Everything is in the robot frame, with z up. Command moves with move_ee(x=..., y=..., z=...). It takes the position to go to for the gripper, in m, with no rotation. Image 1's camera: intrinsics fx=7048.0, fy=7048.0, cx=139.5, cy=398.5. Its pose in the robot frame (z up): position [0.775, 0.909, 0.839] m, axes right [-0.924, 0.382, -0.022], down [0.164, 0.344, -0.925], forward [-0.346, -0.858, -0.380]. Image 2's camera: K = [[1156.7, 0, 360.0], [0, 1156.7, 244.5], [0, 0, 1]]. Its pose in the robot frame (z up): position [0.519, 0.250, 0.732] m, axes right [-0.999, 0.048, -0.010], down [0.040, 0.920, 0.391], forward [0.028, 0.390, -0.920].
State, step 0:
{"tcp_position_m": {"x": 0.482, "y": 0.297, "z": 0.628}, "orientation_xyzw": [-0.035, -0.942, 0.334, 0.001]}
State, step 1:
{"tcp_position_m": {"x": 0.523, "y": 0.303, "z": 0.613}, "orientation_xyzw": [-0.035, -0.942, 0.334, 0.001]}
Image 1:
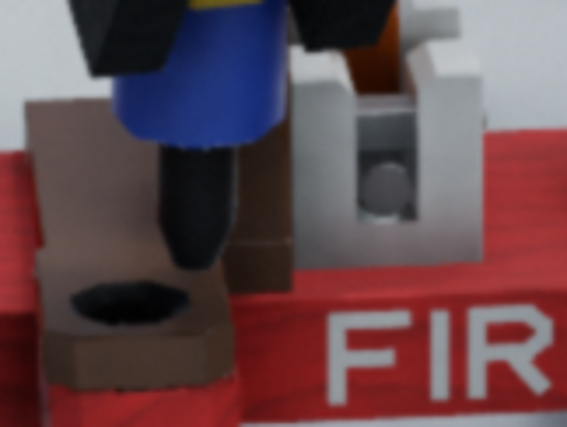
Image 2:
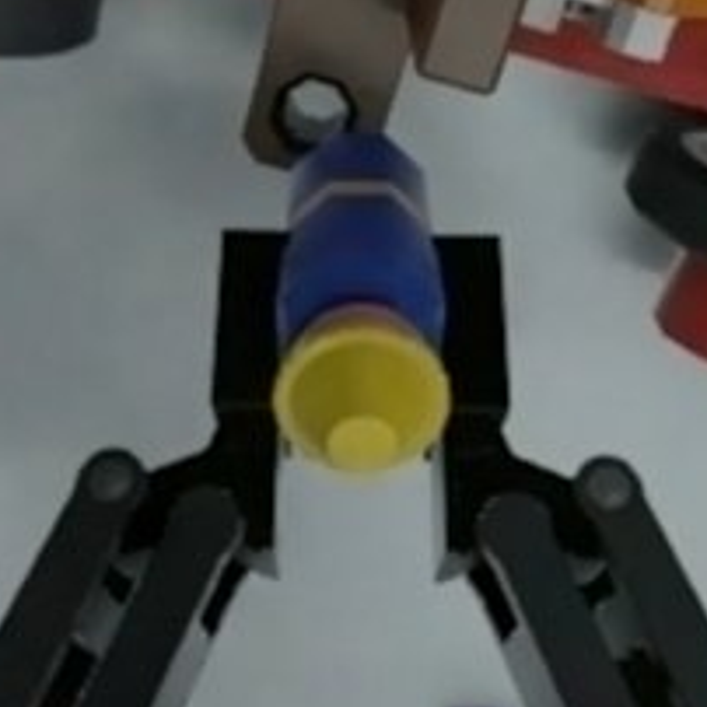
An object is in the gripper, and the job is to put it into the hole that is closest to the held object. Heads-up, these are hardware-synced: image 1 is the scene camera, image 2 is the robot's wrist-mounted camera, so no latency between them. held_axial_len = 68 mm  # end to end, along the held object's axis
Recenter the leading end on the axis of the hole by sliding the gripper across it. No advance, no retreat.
move_ee(x=0.529, y=0.300, z=0.613)

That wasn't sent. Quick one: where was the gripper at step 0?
{"x": 0.482, "y": 0.297, "z": 0.628}
